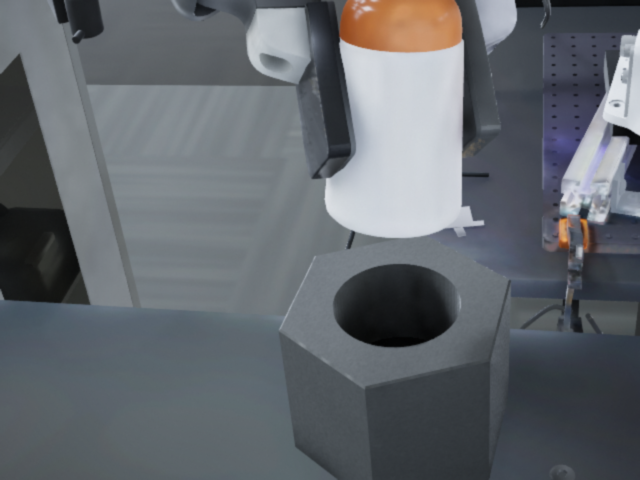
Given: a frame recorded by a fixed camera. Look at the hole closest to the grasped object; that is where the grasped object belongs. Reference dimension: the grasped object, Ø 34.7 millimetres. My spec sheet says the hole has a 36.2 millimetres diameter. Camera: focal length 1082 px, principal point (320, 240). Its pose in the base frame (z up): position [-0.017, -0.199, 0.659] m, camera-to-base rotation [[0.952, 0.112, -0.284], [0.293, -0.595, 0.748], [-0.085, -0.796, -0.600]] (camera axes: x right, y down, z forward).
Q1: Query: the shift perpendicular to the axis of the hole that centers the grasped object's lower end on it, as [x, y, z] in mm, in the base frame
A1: [-2.6, 8.1, 0.0]
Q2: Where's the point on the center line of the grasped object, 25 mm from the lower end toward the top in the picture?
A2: (396, 121)
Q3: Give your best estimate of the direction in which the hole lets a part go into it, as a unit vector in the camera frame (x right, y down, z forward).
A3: [0.09, 0.80, 0.60]
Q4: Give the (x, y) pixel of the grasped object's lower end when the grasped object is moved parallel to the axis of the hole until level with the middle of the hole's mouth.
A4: (398, 323)
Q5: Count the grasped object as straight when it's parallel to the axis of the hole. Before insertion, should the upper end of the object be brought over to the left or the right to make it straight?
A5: left
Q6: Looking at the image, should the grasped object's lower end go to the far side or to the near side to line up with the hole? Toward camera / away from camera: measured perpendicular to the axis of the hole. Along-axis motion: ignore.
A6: Far side
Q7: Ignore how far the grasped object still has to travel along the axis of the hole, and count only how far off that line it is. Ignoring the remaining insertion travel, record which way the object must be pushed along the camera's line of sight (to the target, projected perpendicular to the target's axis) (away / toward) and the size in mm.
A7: Away, 8.5 mm
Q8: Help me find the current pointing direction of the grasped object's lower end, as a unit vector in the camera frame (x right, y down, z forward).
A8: [-0.01, 0.90, 0.43]
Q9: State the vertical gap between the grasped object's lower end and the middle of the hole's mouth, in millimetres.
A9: 37.4 mm
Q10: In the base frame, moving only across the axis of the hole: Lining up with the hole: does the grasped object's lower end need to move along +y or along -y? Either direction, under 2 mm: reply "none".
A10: +y
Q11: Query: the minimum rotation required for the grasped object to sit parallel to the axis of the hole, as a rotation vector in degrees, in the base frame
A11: [13, -2, 0]
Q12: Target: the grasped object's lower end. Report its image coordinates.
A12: (392, 214)
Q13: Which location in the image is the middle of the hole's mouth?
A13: (396, 303)
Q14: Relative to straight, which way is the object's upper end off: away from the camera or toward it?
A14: Its upper end is off away from the camera.
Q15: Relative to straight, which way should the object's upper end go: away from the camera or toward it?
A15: Its upper end should go toward the camera.
